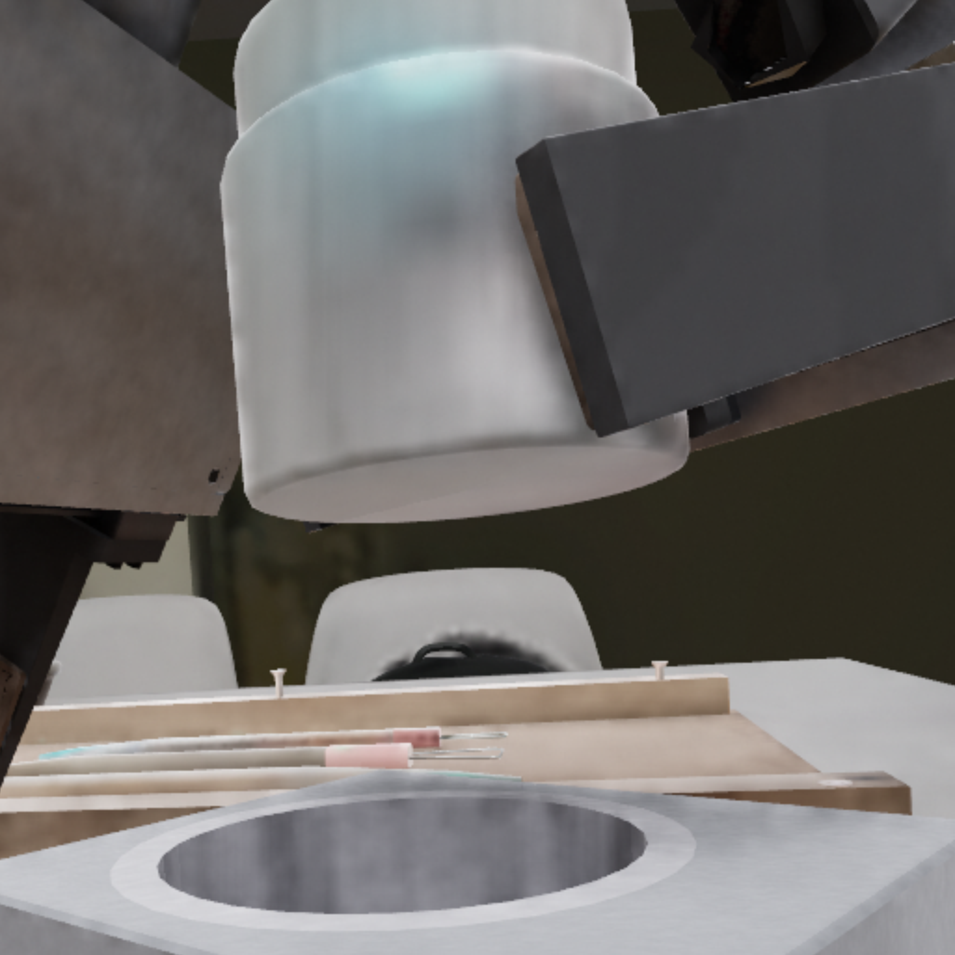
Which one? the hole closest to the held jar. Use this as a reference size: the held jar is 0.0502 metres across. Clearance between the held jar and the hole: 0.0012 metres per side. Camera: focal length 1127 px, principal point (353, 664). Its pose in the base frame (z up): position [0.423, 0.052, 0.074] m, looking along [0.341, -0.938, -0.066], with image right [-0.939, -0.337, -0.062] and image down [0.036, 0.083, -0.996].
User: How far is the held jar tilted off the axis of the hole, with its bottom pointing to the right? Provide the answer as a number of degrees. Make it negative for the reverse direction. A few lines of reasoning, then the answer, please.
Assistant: Bottom at (464, 491)
50 mm back along its center line: (429, 62)
If it were straight, that would be at (439, 45)
The difference has a component of 9.6 px to the left
At about 8.79 px/mm, that's 9.6 / 8.79 = 1.1 mm
Its top leans asin(1.1 / 50) = 1° that way, so its bottom points to the right
Final answer: 1
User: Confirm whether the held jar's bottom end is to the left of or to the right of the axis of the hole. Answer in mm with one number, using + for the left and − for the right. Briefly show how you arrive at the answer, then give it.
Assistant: Bottom at (464, 491), hole at (399, 843)
Gap along the axis ≈ 38.6 mm
Pushed straight in, it lands at (482, 821)
Its miss has a component of 83.6 px to the right
Scale that way ≈ 8.8 px/mm
Offset = 83.6 / 8.8 = 9.5 mm
Final answer: -9.5
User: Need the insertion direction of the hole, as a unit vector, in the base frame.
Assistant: [0.00, 0.00, -1.00]
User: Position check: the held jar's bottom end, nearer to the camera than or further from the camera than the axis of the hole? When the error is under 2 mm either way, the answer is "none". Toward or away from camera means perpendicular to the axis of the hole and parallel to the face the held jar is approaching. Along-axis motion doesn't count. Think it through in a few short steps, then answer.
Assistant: Bottom at (464, 491), hole at (399, 843)
Gap along the axis ≈ 38.6 mm
Pushed straight in, it lands at (482, 821)
Its miss has a component of 18.7 px further from the camera
Scale that way ≈ 1.92 px/mm
Offset = 18.7 / 1.92 = 9.7 mm
Final answer: further
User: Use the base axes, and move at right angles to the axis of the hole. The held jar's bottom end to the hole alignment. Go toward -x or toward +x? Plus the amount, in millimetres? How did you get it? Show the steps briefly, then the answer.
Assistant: Move to the right ≈ -9.5 mm, along [-0.96, -0.27, 0.00]
Move further from the camera ≈ -9.8 mm, along [0.27, -0.96, 0.00]
x: -9.5 × -0.96 + -9.8 × 0.27 = 6.5 mm
Final answer: +x, 6.5 mm
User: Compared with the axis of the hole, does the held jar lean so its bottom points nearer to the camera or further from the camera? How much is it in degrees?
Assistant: nearer, 4°
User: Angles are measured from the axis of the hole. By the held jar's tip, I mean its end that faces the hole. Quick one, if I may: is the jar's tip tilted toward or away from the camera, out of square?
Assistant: Toward
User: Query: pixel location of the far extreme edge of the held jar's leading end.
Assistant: (459, 519)
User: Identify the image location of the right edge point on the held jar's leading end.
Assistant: (685, 471)
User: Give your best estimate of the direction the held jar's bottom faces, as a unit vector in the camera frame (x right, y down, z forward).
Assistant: [0.08, 1.00, -0.01]
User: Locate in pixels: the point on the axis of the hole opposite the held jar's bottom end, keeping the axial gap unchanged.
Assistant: (378, 490)
